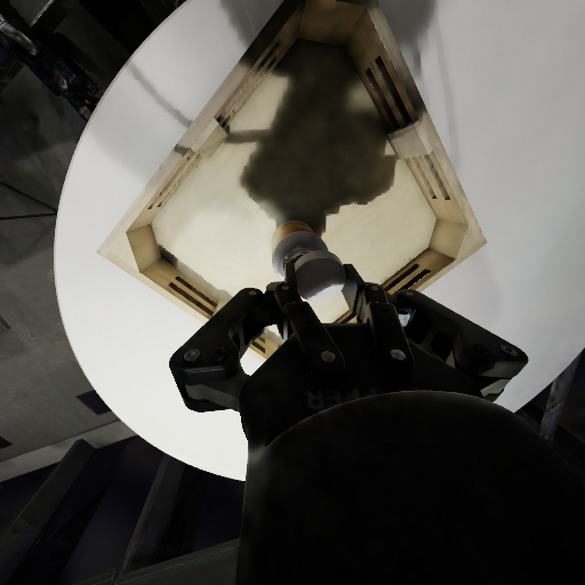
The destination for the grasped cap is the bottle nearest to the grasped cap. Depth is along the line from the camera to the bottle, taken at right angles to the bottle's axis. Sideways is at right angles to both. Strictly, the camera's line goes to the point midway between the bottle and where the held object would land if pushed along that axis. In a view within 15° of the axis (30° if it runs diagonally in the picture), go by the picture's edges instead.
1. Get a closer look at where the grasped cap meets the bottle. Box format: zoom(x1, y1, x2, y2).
zoom(250, 190, 370, 310)
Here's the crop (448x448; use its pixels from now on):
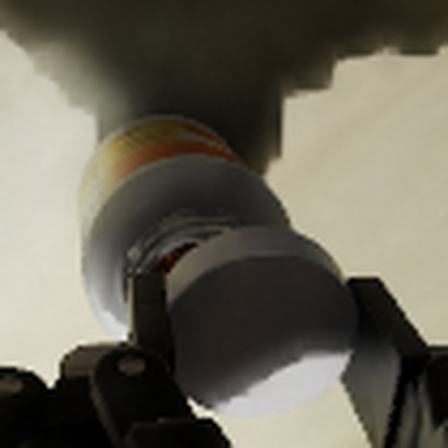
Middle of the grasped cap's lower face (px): (251, 312)
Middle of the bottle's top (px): (207, 305)
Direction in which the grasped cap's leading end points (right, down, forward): [-0.04, -0.62, 0.78]
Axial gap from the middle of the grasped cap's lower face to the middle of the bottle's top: 16.6 mm
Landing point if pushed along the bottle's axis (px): (236, 285)
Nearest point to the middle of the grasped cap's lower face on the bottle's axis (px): (220, 333)
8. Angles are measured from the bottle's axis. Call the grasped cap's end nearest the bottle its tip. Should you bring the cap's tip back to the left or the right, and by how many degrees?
The left, 9°
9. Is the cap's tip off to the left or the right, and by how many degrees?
The right, 9°
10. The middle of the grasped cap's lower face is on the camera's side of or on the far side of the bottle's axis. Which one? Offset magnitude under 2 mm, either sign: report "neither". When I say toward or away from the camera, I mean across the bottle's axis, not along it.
neither
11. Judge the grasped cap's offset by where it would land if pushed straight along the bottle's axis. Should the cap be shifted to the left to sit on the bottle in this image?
Yes
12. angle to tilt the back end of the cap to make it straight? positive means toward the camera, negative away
+9°
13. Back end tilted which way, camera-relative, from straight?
Away from the camera.
